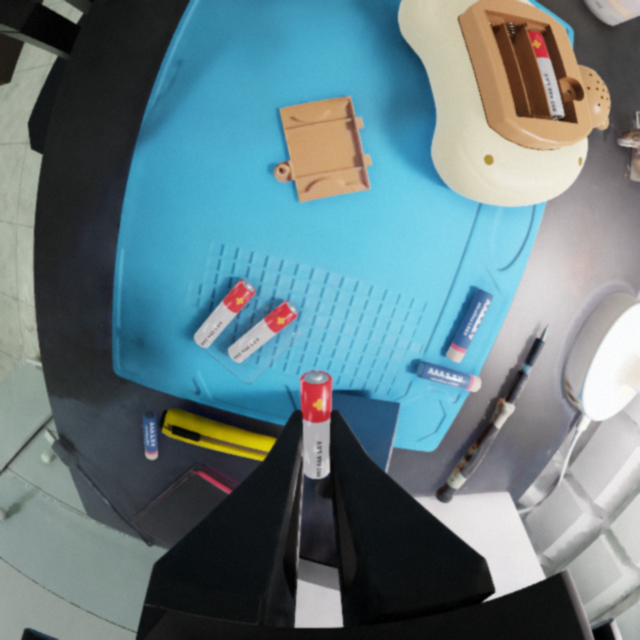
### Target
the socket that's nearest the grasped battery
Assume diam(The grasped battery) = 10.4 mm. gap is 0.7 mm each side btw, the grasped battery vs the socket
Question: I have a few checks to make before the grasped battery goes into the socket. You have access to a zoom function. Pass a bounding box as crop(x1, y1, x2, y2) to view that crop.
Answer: crop(250, 390, 410, 550)
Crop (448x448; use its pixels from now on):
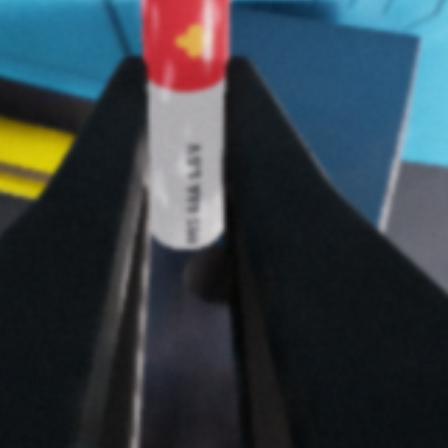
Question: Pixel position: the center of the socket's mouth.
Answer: (224, 274)
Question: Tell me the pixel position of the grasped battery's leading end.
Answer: (186, 225)
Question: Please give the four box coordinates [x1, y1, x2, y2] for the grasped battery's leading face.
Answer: [149, 200, 223, 252]
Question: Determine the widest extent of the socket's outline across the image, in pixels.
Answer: 82 px
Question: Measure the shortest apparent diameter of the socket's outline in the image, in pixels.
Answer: 61 px
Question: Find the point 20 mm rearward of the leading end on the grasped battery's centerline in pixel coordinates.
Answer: (185, 119)
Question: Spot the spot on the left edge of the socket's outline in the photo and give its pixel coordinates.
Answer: (183, 274)
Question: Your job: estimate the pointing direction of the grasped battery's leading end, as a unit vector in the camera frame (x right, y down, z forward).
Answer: [0.00, 0.95, 0.33]
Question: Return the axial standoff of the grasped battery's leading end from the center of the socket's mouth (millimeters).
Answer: 6.8 mm
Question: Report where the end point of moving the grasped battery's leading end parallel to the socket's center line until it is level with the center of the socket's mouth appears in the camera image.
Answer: (187, 255)
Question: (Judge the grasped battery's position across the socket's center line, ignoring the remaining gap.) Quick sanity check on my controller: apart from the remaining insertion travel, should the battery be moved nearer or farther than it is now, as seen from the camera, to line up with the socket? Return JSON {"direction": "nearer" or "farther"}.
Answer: {"direction": "nearer"}
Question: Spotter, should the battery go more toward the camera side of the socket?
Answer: Yes
